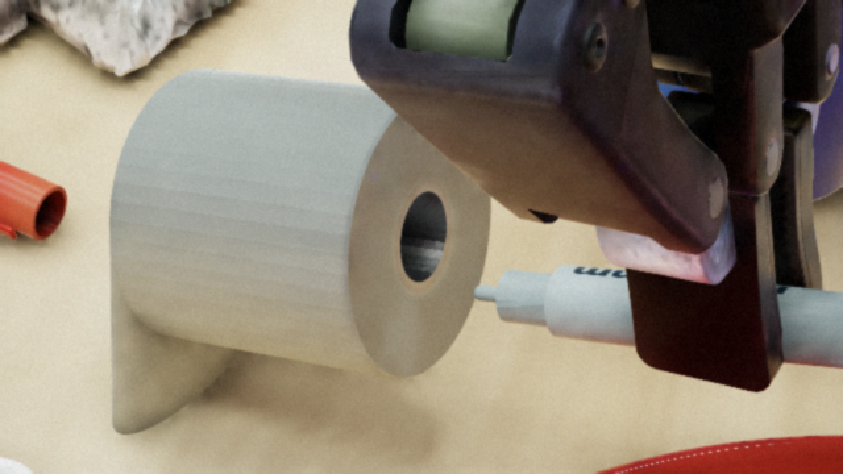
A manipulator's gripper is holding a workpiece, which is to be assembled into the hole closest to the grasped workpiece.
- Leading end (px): (474, 292)
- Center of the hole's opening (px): (423, 236)
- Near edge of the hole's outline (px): (401, 232)
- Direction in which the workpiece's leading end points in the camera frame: [-0.84, -0.07, 0.54]
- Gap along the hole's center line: 13 mm
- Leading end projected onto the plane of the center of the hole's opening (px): (406, 281)
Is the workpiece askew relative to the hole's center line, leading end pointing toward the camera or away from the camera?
Away
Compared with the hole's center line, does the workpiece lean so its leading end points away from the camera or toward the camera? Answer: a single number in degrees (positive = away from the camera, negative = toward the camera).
3.6
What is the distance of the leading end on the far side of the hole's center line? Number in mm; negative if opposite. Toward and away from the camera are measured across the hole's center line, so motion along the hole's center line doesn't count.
-4
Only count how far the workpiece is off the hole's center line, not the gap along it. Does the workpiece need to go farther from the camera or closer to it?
Farther from the camera, by 4 mm.
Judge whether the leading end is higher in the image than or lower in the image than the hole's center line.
Lower
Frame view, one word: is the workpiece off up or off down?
down
